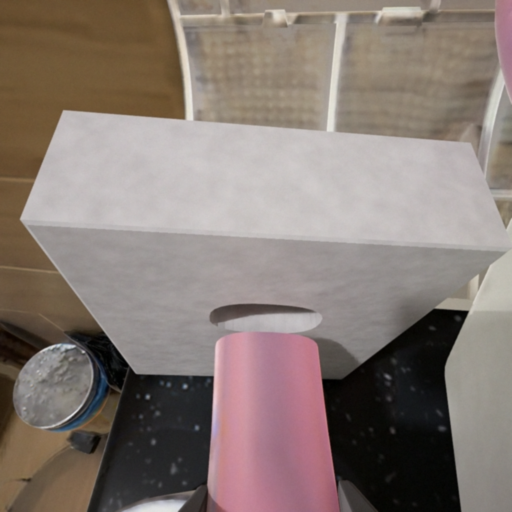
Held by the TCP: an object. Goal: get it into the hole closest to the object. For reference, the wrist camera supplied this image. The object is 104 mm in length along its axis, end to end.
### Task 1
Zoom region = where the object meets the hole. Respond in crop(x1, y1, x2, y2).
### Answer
crop(140, 210, 420, 490)
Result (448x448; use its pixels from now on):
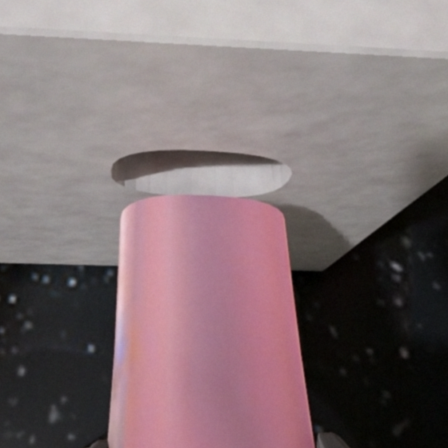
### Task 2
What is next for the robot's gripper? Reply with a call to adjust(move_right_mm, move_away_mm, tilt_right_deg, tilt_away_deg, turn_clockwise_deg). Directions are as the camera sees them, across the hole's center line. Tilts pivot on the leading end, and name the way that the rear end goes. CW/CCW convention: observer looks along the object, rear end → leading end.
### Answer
adjust(-0.2, -0.5, -1, 11, 0)
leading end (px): (202, 222)
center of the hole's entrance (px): (201, 175)
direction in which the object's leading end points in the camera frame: [-0.01, -0.74, 0.67]
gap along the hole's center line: 10.3 mm
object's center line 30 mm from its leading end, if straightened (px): (204, 382)
